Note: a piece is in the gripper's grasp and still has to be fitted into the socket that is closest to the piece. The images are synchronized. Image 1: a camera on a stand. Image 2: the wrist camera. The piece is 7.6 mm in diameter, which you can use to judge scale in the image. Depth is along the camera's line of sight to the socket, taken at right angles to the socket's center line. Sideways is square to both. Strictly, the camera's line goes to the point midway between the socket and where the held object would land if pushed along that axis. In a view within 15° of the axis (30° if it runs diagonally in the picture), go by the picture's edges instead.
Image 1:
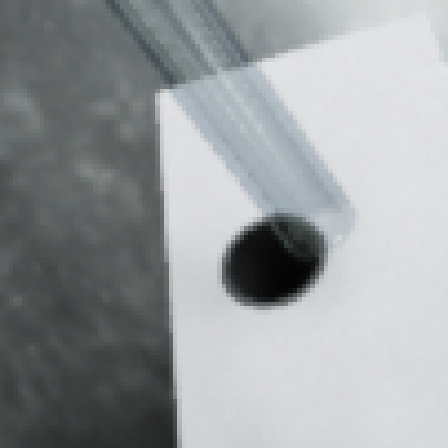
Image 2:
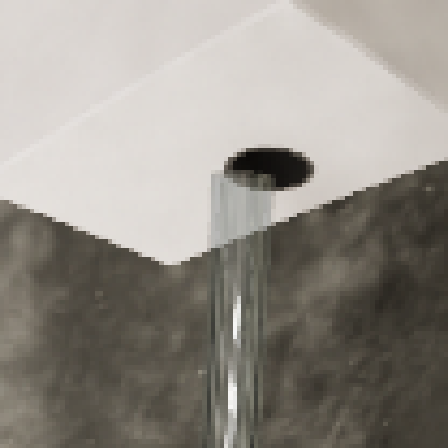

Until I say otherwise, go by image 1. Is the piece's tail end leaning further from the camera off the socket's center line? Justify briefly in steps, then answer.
If it were straight, the piece would be seen about 36° from end-on
It's seen about 57° from end-on
Its tail end leans 57 - 36 = 21° further from the camera, so its leading end points nearer to the camera
Answer: Yes

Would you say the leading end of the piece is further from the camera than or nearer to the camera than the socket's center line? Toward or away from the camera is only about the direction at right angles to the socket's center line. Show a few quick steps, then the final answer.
Image 1: leading end at x=324, y=231, socket at x=273, y=259
Image 2: leading end at x=242, y=174, socket at x=269, y=169
Let g be the gap along the axis, d the offset away from image 1's camera, and s the offset to the right in image 1
s ≈ 5.9 mm
In image 1 it looks 0.1 mm out along the axis: 0.59 g + 0.81 d - 0.05 s = 0.1
In image 2 it looks 0.6 mm out along the axis: 0.86 g + 0.4 d - 0.31 s = 0.6
Solving: g = 3.9 mm, d = -2.4 mm
Answer: Nearer

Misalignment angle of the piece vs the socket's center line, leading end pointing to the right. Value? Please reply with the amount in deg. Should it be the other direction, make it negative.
10

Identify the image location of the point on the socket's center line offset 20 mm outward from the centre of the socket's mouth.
x=209, y=135

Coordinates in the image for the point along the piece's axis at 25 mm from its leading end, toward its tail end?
x=177, y=26

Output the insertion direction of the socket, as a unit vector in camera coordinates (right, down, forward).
[0.24, 0.59, 0.77]

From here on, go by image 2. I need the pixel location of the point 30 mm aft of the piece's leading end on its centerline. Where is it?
x=231, y=419

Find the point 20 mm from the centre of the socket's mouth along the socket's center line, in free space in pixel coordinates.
x=273, y=314

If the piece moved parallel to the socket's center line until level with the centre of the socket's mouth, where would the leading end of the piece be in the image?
x=241, y=147

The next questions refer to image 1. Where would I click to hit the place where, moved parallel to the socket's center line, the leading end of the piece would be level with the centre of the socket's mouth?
x=332, y=252
